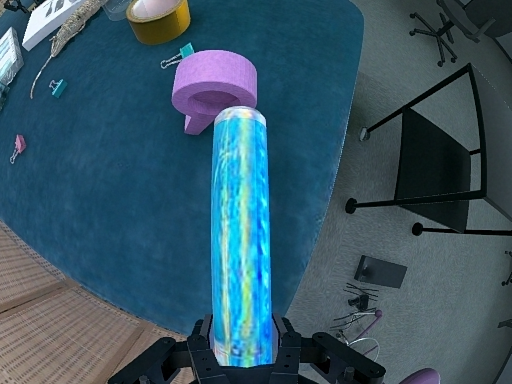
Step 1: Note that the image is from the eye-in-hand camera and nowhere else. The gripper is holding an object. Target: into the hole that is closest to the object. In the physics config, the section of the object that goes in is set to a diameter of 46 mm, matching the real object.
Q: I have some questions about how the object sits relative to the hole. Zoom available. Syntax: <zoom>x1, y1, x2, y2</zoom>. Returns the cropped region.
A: <zoom>120, 40, 360, 280</zoom>
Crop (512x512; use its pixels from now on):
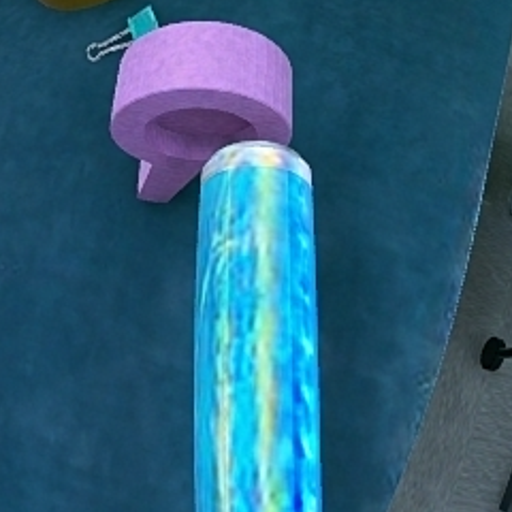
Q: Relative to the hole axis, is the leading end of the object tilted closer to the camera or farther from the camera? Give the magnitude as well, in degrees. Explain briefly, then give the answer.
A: If it were straight, the object would be seen about 66° from end-on
It's seen about 58° from end-on
Its back end leans 66 - 58 = 8° closer to the camera, so its leading end points farther from the camera
Answer: 8 degrees farther
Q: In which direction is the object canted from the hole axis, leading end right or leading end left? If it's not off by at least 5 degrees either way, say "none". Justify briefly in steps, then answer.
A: Leading end at [256, 166]
50 mm back along its center line: [255, 277]
If it were straight, that would be at [254, 282]
The difference has a component of 0.1 px right
At about 2.54 px/mm, that's 0.1 / 2.54 = 0.0 mm
Its back end leans asin(0.0 / 50) = 0° that way
Answer: none
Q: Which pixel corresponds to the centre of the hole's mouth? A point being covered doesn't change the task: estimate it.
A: [200, 136]
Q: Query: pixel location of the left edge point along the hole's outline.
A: [143, 136]
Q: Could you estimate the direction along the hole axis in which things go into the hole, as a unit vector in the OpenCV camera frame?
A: [0.00, -1.00, 0.09]
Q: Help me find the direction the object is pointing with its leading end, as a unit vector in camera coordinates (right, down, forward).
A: [-0.02, -0.97, 0.22]
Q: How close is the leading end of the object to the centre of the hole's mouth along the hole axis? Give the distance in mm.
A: 14.7 mm
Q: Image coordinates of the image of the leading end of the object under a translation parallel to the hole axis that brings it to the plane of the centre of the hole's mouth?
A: [257, 136]
